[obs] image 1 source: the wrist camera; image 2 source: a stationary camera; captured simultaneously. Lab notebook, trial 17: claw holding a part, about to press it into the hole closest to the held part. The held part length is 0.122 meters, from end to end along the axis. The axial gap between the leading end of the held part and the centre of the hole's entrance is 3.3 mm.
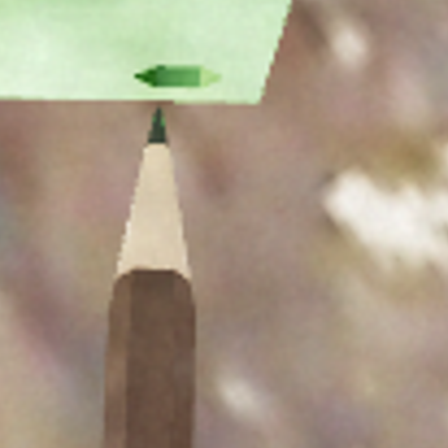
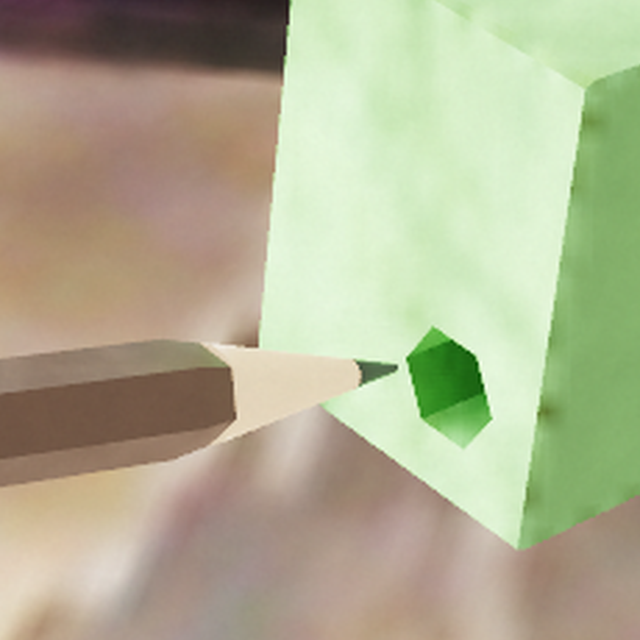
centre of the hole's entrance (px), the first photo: [178, 77]
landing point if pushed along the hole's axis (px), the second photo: [433, 352]
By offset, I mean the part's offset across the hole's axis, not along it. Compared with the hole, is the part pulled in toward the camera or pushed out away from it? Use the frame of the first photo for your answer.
Pulled in
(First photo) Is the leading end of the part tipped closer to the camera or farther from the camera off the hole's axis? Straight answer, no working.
farther
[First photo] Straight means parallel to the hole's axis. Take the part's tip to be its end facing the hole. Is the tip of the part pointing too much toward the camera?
No
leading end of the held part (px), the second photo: [394, 368]
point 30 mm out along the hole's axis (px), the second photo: [70, 548]
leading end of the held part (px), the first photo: [158, 108]
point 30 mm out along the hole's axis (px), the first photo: [173, 418]
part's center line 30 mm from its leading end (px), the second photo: [19, 420]
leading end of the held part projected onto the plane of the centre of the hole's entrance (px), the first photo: [159, 71]
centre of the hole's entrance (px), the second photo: [448, 388]
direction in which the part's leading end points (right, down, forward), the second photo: [0.71, -0.05, 0.70]
